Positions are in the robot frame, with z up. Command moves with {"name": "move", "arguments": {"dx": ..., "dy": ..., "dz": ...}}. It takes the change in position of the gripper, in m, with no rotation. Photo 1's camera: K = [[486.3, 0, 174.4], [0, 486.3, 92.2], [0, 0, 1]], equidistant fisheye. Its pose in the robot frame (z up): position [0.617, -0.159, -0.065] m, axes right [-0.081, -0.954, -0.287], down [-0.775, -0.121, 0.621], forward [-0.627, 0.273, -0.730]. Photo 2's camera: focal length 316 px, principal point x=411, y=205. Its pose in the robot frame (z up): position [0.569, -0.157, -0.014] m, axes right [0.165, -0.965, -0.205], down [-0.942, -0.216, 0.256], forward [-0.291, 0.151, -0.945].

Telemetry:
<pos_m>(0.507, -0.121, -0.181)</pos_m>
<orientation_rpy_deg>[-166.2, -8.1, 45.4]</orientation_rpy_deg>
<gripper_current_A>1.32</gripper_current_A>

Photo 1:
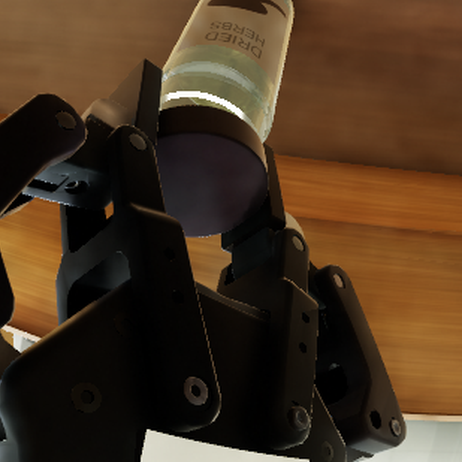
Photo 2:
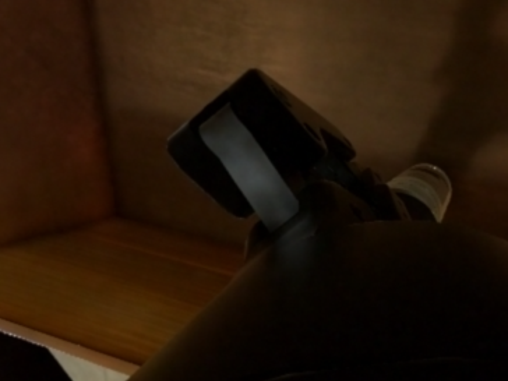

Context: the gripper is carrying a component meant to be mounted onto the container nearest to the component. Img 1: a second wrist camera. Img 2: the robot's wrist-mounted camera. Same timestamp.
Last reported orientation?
[-166.2, -8.1, 45.4]

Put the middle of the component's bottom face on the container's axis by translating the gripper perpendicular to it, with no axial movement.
{"name": "move", "arguments": {"dx": 0.002, "dy": 0.000, "dz": 0.000}}
